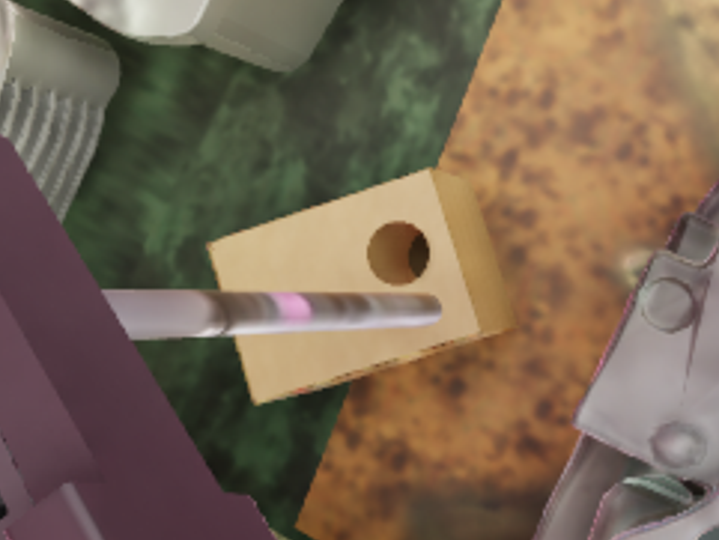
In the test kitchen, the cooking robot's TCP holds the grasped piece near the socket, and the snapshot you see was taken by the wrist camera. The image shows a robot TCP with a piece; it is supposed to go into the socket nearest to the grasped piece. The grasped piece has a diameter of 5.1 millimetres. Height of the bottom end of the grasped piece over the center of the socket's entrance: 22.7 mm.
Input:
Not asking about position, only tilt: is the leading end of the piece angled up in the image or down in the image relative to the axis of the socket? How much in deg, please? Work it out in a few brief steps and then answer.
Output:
Leading end at (429, 309)
50 mm back along its center line: (311, 311)
If it were straight, that would be at (348, 315)
The difference has a component of 3.7 px up in the image
At about 7.97 px/mm, that's 3.7 / 7.97 = 0.5 mm
Its back end leans asin(0.5 / 50) = 1° that way, so its leading end points down in the image
Answer: 1 degree down
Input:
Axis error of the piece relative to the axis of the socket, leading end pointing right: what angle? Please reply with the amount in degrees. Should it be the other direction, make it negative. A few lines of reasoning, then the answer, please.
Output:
Leading end at (429, 309)
50 mm back along its center line: (311, 311)
If it were straight, that would be at (348, 315)
The difference has a component of 37.3 px left
At about 7.67 px/mm, that's 37.3 / 7.67 = 4.9 mm
Its back end leans asin(4.9 / 50) = 6° that way, so its leading end points right
Answer: 6
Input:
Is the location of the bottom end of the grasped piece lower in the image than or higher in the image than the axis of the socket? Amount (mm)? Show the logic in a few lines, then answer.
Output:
Leading end at (429, 309), socket at (398, 253)
Gap along the axis ≈ 22.7 mm
Pushed straight in, it lands at (456, 307)
Its miss has a component of 54.5 px down in the image
Scale that way ≈ 5.9 px/mm
Offset = 54.5 / 5.9 = 9.2 mm
Answer: 9.2 mm lower
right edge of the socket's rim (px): (430, 253)
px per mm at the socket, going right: 5.7
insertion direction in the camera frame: [0.25, 0.06, 0.97]
